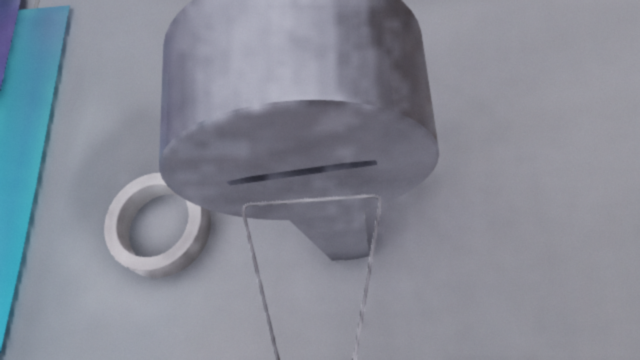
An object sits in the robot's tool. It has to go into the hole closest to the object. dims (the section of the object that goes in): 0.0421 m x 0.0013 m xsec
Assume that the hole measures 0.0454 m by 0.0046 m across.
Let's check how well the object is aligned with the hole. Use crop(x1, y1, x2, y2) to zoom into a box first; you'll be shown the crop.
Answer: crop(140, 40, 460, 360)
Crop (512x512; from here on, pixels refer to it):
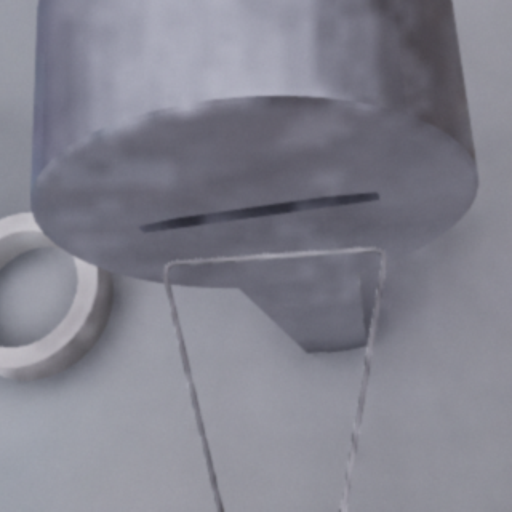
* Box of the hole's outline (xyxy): [140, 193, 379, 231]
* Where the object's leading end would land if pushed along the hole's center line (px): (272, 225)

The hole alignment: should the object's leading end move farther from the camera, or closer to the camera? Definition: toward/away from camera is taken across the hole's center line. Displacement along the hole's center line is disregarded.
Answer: Closer

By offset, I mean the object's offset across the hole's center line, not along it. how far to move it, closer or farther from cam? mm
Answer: closer, 6.5 mm
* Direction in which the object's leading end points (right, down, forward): [-0.05, -0.91, 0.41]
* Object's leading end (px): (274, 253)
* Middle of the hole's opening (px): (257, 211)

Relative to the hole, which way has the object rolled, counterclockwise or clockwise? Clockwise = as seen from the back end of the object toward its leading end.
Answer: Clockwise

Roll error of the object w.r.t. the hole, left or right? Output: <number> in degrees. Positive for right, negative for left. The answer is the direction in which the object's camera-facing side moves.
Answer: 8

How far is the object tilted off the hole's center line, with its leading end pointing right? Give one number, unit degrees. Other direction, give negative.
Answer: 1
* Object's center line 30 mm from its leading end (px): (280, 409)
